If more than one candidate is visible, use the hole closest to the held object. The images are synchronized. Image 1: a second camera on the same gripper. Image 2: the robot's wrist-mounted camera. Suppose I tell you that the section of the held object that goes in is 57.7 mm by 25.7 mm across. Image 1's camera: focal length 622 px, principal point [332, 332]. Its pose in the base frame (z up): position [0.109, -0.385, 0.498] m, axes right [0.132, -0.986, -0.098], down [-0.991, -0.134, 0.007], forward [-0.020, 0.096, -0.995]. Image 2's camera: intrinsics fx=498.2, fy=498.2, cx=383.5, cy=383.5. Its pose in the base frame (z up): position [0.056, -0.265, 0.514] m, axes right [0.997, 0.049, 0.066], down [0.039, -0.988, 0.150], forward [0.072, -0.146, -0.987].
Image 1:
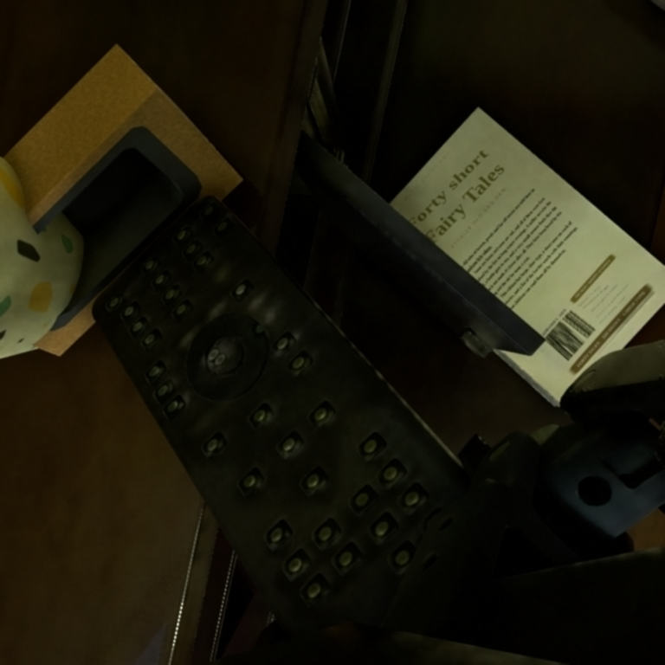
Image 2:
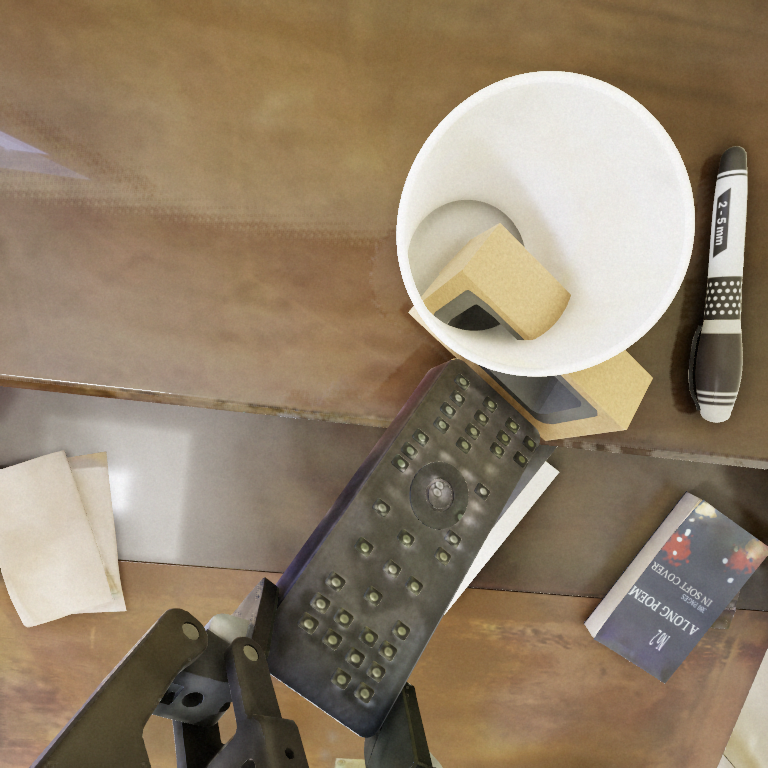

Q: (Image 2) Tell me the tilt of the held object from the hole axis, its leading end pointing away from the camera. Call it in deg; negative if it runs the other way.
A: -1

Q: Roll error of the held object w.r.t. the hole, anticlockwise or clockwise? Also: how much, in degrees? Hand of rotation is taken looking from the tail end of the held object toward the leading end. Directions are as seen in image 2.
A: clockwise, 1 deg

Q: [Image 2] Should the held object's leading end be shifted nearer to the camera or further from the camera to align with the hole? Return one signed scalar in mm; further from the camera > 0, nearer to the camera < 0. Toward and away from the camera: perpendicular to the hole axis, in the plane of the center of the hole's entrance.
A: -25

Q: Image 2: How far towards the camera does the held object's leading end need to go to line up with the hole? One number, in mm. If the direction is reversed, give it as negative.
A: 25

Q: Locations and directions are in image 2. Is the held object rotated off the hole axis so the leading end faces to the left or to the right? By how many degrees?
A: left, 1 deg
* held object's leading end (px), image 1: [167, 262]
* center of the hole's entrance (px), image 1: [93, 238]
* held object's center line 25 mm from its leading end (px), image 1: [200, 307]
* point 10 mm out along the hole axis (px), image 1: [104, 256]
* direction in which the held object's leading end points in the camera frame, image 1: [-0.58, -0.65, 0.50]
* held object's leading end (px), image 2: [487, 398]
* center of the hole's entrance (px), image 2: [510, 363]
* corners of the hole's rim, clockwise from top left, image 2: [441, 325], [478, 302], [585, 405], [537, 415]
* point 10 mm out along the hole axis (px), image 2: [499, 380]
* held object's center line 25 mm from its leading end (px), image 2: [460, 440]
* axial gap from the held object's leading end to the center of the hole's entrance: 7 mm
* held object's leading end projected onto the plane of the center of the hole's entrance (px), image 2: [494, 388]
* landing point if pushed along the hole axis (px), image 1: [159, 251]
